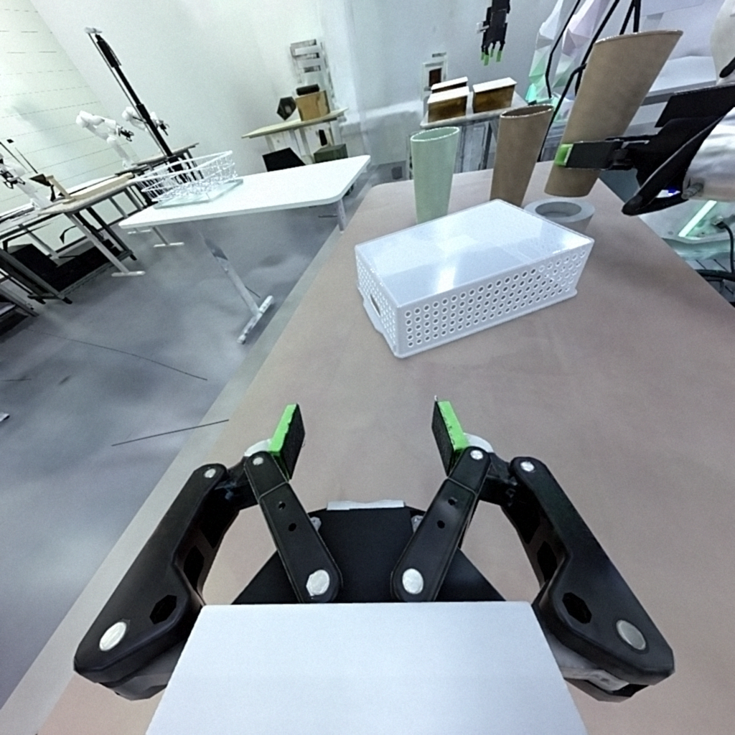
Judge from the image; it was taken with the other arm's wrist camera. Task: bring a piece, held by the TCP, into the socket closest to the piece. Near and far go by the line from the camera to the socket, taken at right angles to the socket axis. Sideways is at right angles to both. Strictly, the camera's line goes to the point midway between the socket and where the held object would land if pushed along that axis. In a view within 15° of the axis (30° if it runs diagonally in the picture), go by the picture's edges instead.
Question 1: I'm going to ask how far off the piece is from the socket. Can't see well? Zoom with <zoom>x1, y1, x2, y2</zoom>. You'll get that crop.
<zoom>470, 30, 710, 270</zoom>
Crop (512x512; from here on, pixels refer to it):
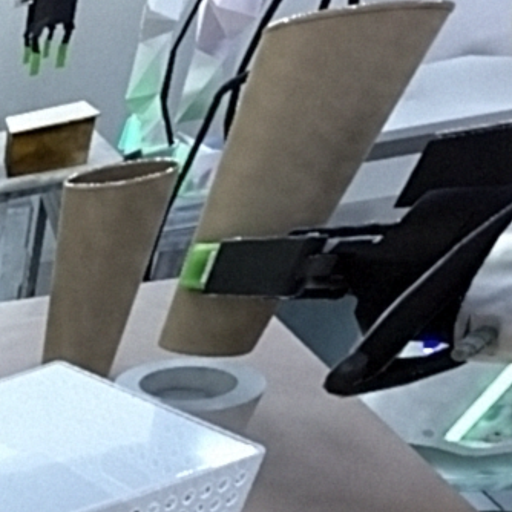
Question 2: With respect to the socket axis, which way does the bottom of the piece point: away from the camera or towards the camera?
Towards
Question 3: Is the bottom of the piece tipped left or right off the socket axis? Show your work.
Bottom at (202, 349)
50 mm back along its center line: (240, 266)
If it were straight, that would be at (233, 269)
The difference has a component of 6.0 px right
At about 1.68 px/mm, that's 6.0 / 1.68 = 3.6 mm
Its rear end leans asin(3.6 / 50) = 4° that way, so its bottom points left
=> Left
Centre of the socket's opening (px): (186, 382)
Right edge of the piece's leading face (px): (251, 352)
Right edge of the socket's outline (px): (238, 383)
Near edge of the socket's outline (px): (179, 400)
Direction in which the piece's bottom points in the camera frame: [0.03, 0.70, 0.71]
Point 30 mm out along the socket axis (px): (203, 340)
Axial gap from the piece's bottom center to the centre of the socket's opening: 23.3 mm
